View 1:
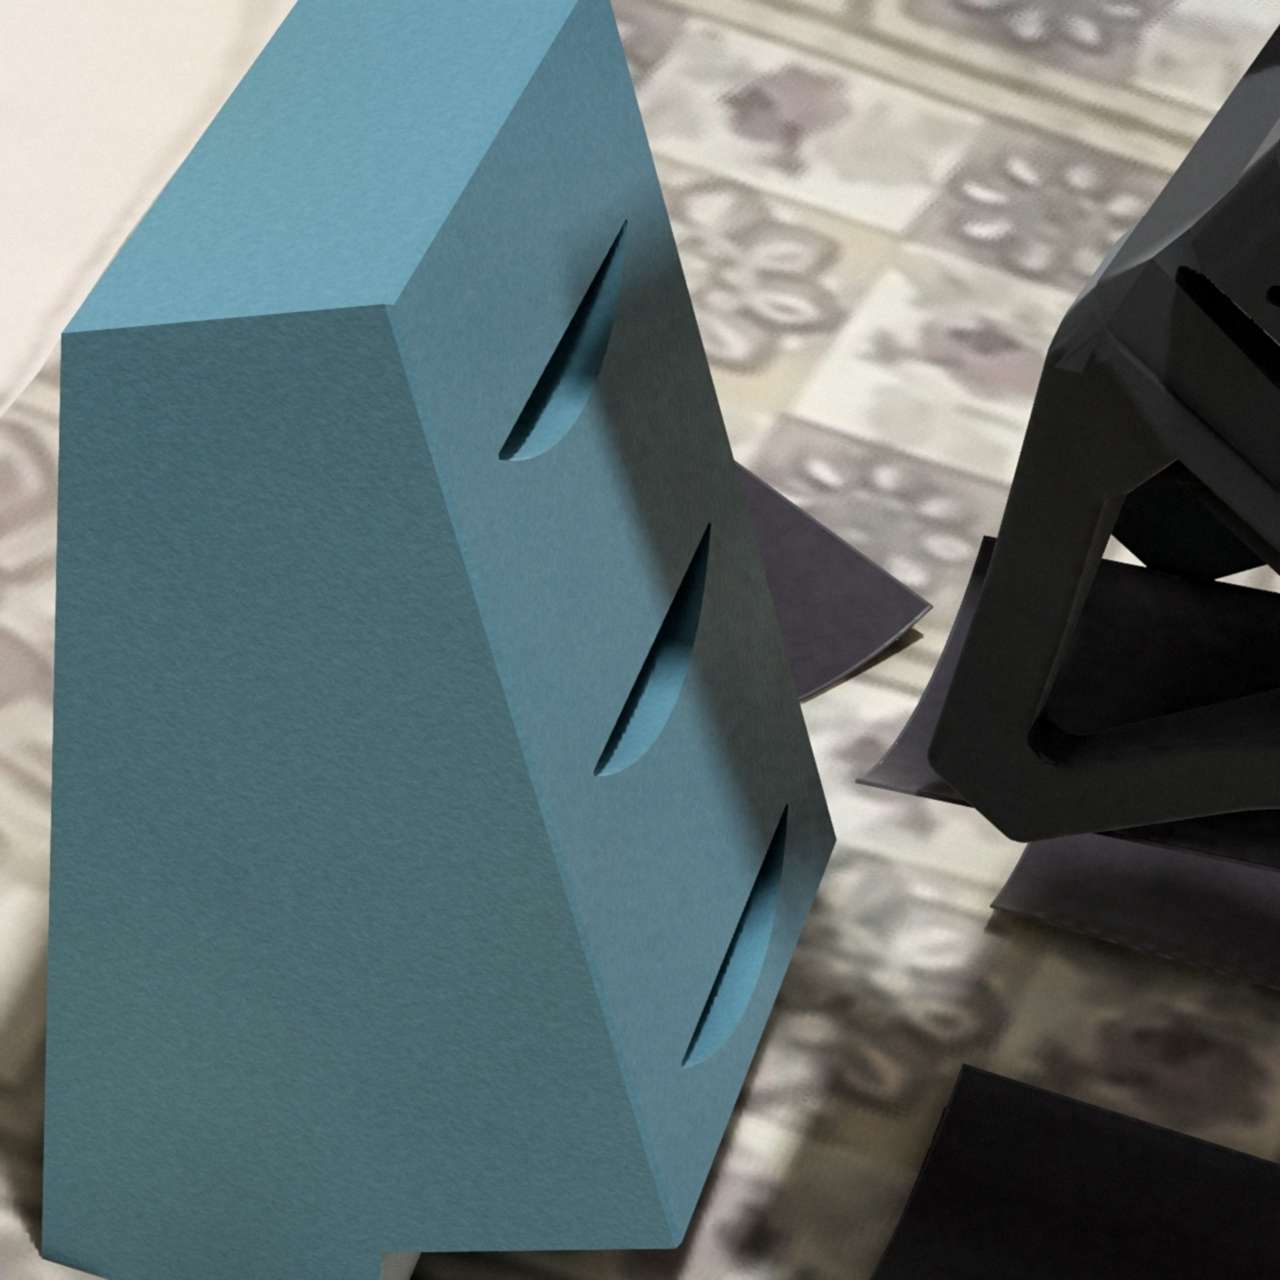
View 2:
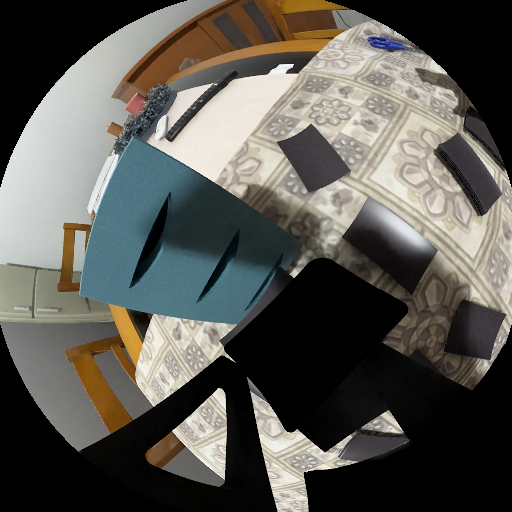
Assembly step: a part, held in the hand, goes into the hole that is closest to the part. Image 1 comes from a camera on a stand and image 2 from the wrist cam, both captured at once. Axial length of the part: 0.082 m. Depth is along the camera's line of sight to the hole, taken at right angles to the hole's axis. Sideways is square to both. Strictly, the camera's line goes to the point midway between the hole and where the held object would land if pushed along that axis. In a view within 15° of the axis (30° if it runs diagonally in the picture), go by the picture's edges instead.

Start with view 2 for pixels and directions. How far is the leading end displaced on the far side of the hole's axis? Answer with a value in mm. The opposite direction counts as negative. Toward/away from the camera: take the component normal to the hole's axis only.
2

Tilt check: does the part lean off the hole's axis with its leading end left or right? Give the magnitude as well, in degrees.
3 degrees left

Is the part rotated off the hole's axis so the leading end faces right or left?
left

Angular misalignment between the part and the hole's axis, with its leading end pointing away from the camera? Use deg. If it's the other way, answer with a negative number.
-15
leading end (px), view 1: [921, 677]
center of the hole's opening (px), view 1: [663, 675]
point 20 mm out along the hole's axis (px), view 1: [824, 665]
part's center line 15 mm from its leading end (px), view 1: [1046, 702]
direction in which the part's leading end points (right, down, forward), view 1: [-0.94, -0.19, 0.28]
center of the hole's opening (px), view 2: [221, 270]
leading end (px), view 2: [249, 307]
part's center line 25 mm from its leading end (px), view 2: [285, 346]
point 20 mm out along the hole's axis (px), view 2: [237, 291]
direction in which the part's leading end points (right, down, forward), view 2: [-0.63, -0.58, 0.51]
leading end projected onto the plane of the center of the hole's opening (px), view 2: [222, 272]
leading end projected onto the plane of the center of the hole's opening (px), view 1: [664, 692]

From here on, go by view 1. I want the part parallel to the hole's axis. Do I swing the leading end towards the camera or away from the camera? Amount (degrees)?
4 degrees away

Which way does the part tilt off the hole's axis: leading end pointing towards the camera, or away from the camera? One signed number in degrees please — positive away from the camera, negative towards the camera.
-4
